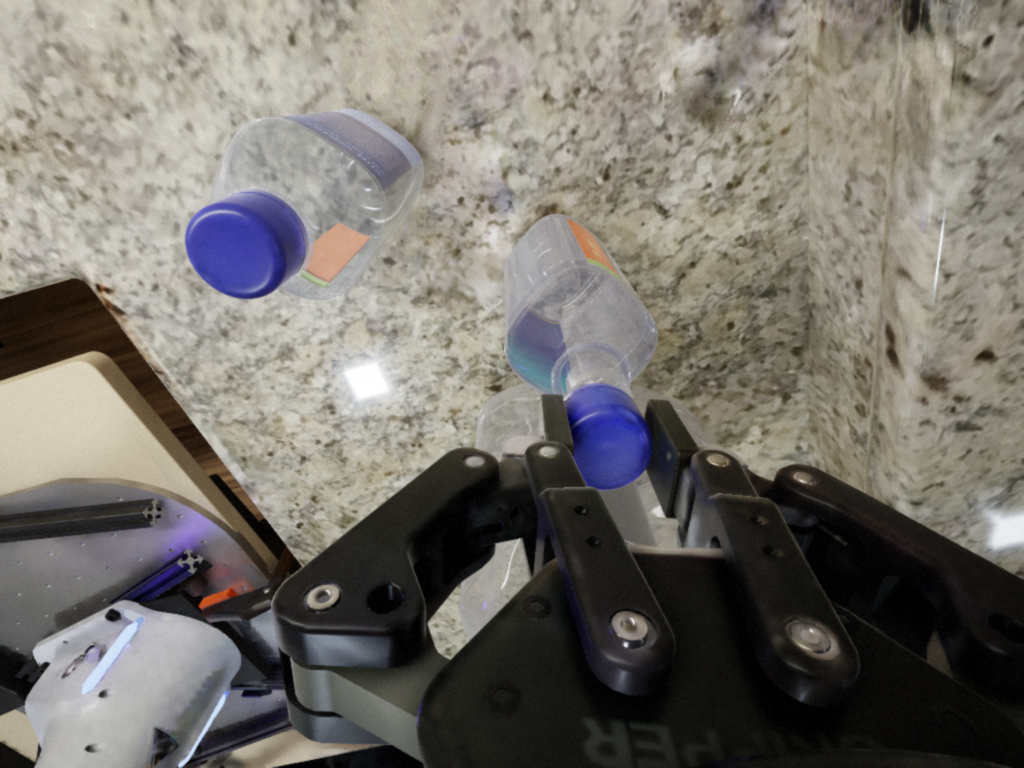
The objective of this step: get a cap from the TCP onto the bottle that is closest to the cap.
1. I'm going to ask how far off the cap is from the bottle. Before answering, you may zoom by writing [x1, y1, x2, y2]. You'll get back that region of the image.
[500, 340, 650, 490]
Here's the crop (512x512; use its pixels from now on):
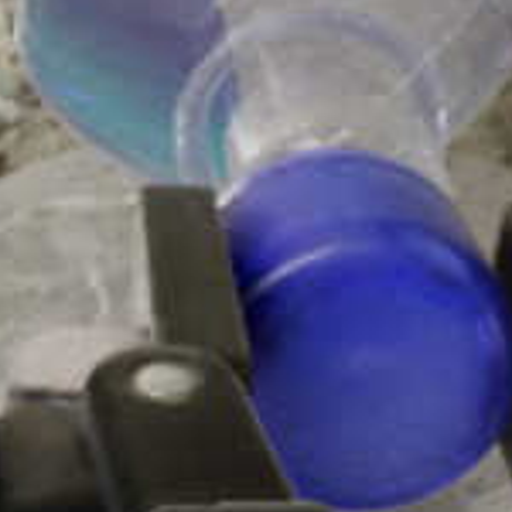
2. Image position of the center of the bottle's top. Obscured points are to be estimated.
(338, 216)
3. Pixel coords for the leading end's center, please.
(328, 285)
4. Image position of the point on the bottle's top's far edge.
(364, 305)
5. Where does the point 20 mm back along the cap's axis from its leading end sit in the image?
(360, 366)
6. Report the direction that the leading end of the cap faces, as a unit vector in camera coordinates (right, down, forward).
[0.01, -0.30, 0.95]
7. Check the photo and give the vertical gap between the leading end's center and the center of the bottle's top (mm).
12 mm
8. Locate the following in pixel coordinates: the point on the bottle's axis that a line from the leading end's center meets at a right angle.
(357, 276)
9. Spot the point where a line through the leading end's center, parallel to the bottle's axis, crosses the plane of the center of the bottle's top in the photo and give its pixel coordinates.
(311, 225)
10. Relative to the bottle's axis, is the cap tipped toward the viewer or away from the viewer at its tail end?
toward
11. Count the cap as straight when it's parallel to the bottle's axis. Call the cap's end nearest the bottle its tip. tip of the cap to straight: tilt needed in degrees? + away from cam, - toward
-12°
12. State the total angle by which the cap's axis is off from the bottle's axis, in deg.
13°
